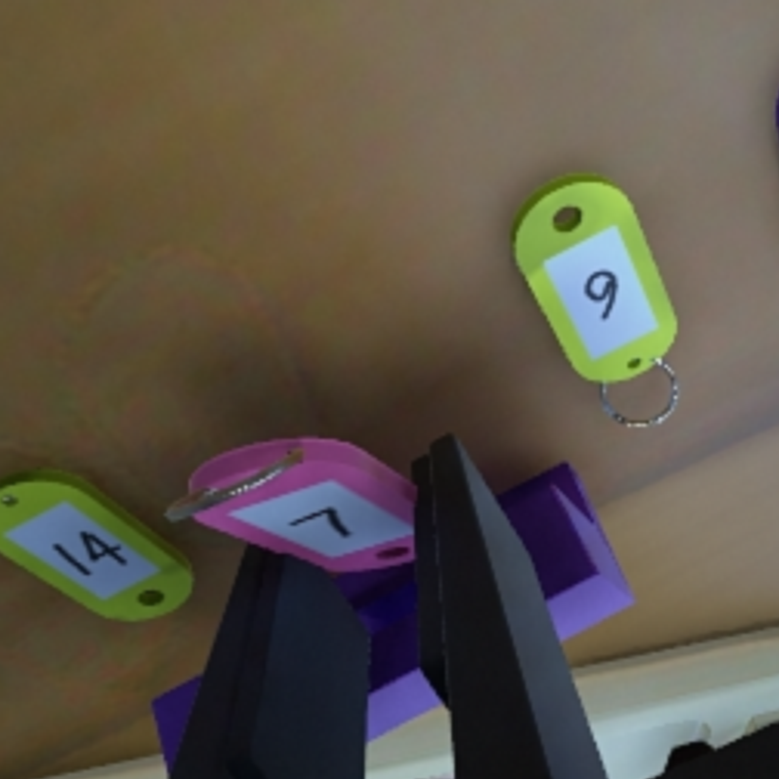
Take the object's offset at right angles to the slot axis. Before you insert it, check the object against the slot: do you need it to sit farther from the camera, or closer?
Closer

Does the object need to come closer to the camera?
Yes.

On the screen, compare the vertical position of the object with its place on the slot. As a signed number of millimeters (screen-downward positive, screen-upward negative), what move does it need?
+5.1 mm

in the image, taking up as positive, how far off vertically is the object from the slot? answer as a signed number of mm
+5.1 mm

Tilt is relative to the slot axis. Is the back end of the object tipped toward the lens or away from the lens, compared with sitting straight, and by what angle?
Away from the lens, 3°

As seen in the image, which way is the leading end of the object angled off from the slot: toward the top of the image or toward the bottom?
bottom

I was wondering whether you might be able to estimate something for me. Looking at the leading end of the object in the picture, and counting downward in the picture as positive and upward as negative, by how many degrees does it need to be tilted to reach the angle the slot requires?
-2°

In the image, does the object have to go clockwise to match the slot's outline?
No.

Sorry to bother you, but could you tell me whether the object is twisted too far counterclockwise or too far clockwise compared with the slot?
Clockwise
